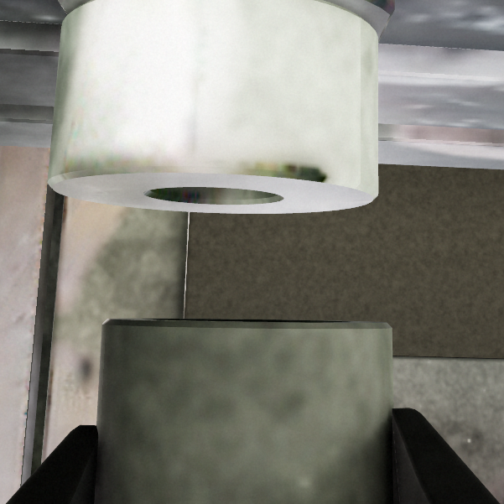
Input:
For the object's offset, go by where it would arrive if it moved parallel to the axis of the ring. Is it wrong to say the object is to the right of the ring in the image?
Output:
No

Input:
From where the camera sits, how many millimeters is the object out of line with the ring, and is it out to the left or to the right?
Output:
4.7 mm, to the right

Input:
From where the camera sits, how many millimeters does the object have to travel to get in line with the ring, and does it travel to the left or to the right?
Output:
4.7 mm, to the left
